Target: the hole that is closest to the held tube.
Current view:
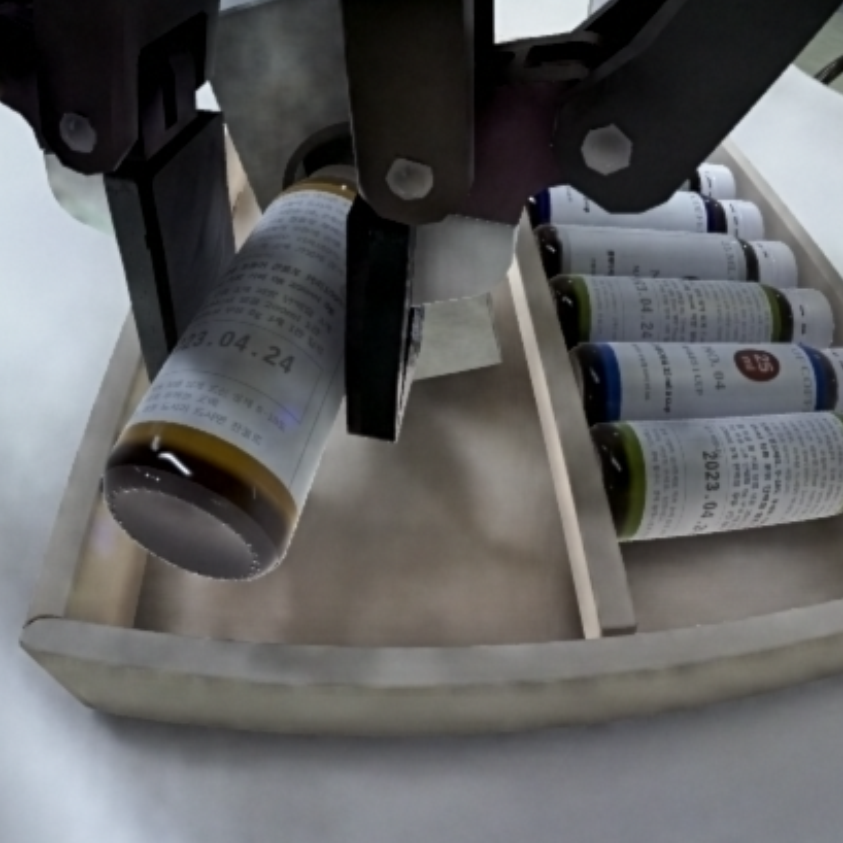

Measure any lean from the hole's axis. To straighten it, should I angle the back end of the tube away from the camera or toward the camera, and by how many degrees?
Toward the camera, 3 degrees
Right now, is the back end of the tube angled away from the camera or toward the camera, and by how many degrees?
Away from the camera, 3 degrees
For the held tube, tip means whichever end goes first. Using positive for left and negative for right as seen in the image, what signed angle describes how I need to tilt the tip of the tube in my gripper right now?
13°
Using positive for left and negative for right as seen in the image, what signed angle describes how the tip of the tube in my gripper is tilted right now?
-13°
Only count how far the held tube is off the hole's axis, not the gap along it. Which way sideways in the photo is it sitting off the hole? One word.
left
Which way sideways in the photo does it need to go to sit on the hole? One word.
right
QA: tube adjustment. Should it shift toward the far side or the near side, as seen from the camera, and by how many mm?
Near side, 2.3 mm
